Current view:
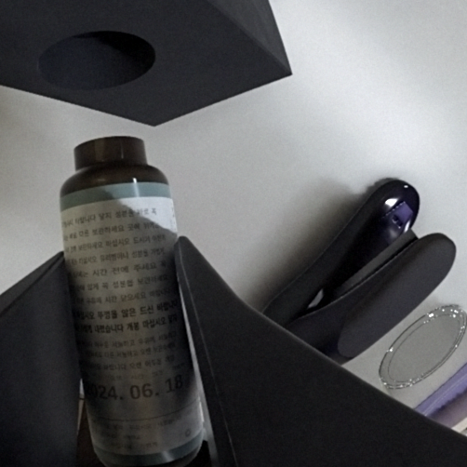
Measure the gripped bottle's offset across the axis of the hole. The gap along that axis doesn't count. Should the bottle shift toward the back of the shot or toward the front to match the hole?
Toward the back
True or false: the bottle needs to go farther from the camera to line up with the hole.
True
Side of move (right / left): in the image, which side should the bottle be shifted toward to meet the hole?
Left
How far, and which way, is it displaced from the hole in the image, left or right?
0.7 mm right
